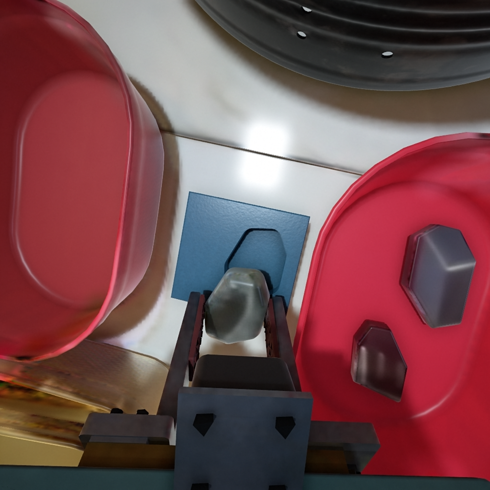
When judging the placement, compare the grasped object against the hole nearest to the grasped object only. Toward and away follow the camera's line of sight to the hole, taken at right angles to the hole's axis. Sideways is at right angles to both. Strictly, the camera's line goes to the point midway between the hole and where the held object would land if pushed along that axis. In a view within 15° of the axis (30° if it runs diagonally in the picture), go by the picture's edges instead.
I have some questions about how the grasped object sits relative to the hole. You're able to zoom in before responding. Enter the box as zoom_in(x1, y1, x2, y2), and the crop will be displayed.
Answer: zoom_in(130, 190, 340, 400)
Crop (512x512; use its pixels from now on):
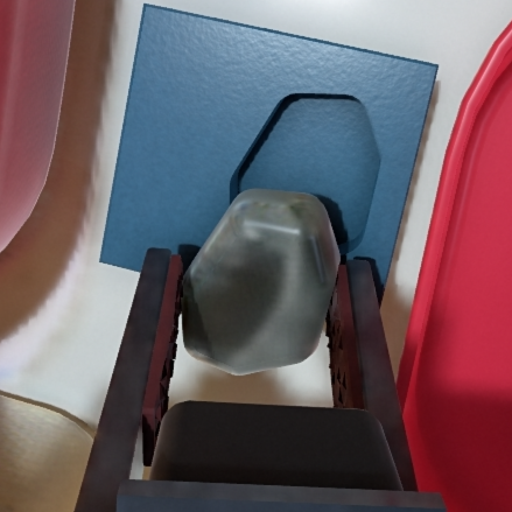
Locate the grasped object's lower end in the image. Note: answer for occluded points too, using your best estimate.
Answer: [266, 262]
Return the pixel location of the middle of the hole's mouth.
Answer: [302, 182]
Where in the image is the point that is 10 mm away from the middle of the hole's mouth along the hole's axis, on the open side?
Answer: [297, 191]
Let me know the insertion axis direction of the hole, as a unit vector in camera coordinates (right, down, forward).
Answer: [0.14, -0.12, 0.98]
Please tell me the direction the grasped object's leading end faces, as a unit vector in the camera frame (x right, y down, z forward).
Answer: [0.20, -0.33, 0.92]
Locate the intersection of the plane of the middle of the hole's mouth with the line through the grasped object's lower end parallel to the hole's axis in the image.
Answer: [268, 256]
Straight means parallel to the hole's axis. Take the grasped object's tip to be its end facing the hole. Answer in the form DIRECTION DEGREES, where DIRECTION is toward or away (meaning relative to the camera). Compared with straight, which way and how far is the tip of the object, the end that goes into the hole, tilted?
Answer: toward 13
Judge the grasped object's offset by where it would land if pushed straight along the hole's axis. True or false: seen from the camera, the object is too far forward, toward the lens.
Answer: False
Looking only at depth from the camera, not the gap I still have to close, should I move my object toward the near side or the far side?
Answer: Toward the near side.
